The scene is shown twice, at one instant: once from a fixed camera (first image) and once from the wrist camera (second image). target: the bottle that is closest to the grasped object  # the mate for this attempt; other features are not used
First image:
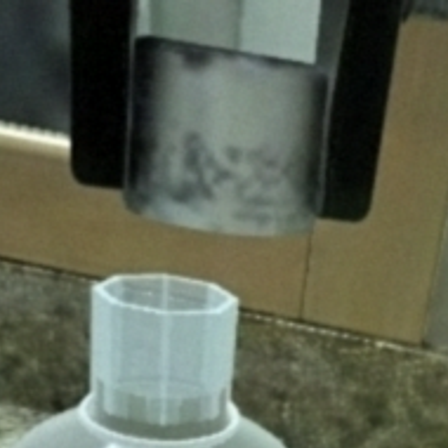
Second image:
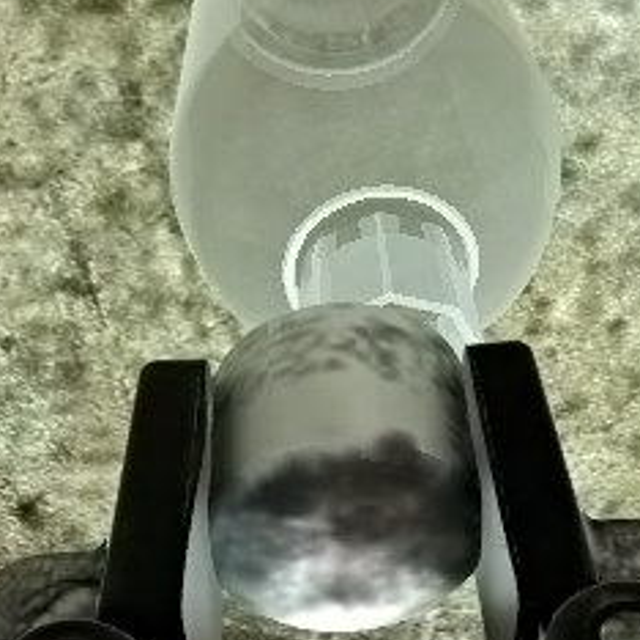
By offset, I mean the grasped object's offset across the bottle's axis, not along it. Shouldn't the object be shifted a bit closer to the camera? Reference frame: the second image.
No

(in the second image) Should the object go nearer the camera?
No

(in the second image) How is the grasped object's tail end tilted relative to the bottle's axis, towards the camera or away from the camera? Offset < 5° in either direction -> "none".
none

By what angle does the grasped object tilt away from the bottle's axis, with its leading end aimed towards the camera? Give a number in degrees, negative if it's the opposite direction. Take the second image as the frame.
1
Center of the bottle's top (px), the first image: (167,292)
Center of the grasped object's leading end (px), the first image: (220,213)
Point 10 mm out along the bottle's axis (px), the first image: (170,230)
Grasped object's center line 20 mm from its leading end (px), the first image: (231,68)
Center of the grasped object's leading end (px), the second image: (339,405)
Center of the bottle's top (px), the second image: (394,368)
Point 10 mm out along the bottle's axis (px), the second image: (400,421)
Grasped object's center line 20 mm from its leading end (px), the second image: (345,538)
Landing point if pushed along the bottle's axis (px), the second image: (334,325)
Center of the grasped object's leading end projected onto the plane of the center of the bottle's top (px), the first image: (212,310)

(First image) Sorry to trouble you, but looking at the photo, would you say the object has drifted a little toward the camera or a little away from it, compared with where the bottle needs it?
toward

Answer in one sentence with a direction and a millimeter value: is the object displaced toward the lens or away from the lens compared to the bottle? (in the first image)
It is displaced 7 mm toward the lens.
